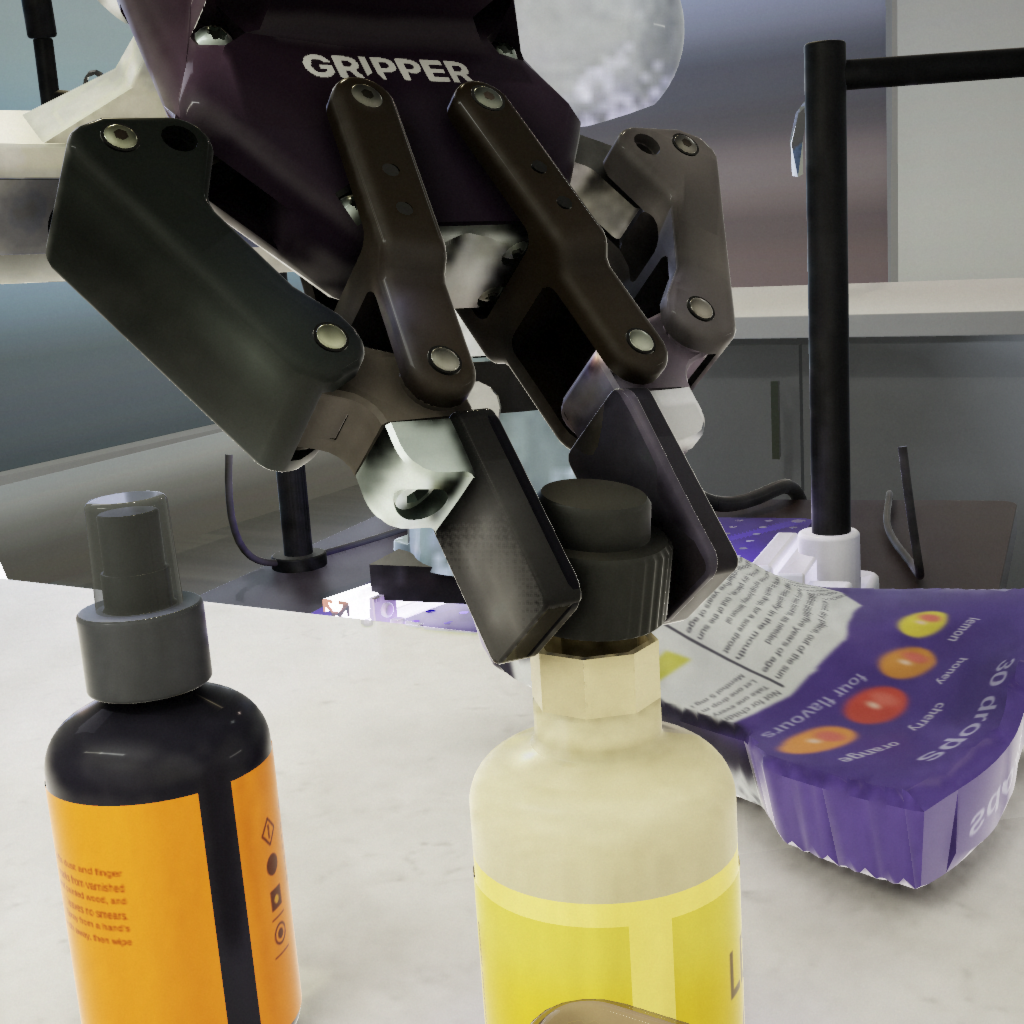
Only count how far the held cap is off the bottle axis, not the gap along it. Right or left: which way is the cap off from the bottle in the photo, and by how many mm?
Left, 1.0 mm
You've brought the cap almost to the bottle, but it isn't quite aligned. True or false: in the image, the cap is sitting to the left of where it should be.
True
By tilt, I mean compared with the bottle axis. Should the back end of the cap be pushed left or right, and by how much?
Left, 7°
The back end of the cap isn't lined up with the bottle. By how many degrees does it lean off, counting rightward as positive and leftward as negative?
+7°
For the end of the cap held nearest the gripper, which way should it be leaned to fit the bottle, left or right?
left
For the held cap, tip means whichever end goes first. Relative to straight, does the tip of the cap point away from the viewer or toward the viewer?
away
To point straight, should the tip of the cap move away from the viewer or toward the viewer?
toward
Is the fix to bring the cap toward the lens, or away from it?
Away from the lens, 1.5 mm.
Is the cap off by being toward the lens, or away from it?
Toward the lens, 1.5 mm.
